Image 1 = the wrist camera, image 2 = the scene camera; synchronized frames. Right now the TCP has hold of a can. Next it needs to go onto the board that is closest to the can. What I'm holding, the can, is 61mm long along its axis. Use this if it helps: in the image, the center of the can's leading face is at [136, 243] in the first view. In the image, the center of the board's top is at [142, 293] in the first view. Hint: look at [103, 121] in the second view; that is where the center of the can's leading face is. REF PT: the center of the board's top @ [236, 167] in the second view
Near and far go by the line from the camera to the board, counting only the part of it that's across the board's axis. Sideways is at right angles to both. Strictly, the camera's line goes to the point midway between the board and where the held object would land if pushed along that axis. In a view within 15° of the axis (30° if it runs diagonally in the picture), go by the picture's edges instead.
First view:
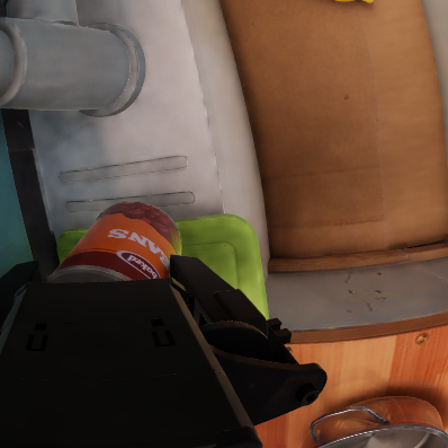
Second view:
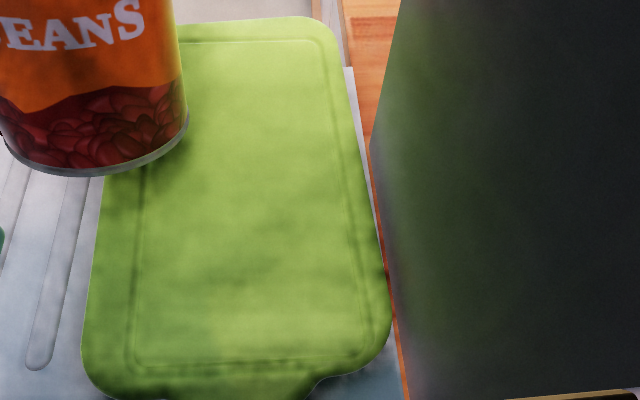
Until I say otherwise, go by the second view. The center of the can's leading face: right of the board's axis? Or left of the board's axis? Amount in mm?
26.6 mm left

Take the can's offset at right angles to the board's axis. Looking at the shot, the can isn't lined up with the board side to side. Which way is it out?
Left

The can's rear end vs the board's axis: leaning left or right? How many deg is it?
12 deg right

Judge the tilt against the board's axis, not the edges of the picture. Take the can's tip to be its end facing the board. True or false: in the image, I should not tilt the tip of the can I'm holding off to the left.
True

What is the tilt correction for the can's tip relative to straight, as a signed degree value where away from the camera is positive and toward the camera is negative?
+11°

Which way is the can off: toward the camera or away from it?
Away from the camera, 23.3 mm.

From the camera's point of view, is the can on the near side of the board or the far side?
The far side.
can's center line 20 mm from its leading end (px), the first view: [126, 264]
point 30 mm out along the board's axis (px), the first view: [112, 321]
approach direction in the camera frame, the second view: [-0.03, 0.47, 0.88]
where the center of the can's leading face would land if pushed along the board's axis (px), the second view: [118, 145]
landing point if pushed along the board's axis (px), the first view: [146, 235]

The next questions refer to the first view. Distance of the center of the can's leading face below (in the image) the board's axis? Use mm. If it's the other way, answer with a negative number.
-21.1
